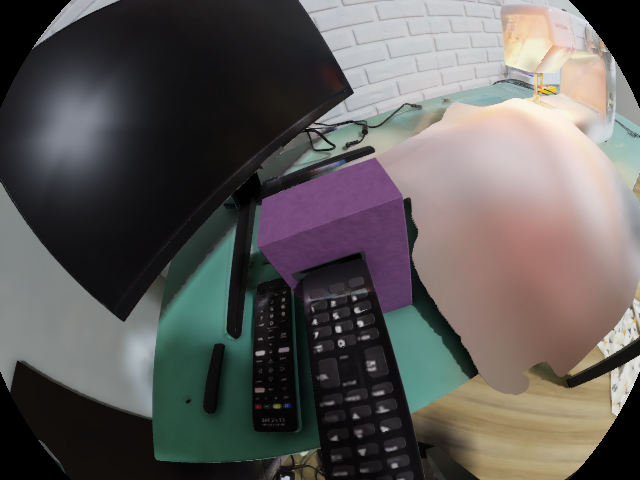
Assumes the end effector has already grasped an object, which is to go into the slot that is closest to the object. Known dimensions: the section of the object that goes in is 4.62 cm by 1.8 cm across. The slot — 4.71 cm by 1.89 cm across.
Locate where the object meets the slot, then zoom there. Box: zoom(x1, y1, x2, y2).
zoom(200, 140, 540, 480)
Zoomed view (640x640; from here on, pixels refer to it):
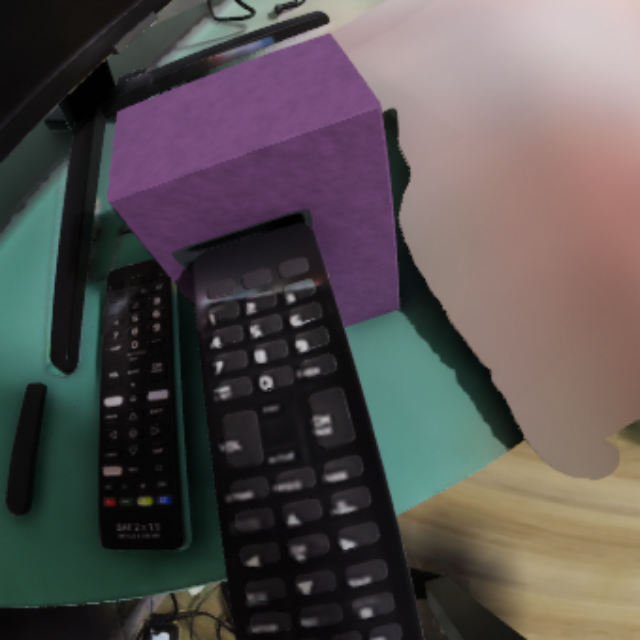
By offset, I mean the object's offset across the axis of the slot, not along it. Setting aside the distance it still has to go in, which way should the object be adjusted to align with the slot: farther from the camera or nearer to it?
Nearer
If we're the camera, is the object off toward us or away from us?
away from us
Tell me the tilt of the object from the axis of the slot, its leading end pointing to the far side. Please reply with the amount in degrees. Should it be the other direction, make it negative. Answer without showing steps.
0
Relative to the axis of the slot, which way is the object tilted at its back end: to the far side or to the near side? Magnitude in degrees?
0°
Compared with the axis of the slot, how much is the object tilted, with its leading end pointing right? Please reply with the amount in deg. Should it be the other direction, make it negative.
0
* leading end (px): [254, 249]
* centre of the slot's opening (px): [246, 246]
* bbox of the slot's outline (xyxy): [182, 214, 305, 273]
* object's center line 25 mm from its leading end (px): [266, 306]
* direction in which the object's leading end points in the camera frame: [-0.12, -0.69, 0.71]
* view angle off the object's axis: 53°
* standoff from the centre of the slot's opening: 0 mm
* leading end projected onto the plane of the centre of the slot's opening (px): [254, 248]
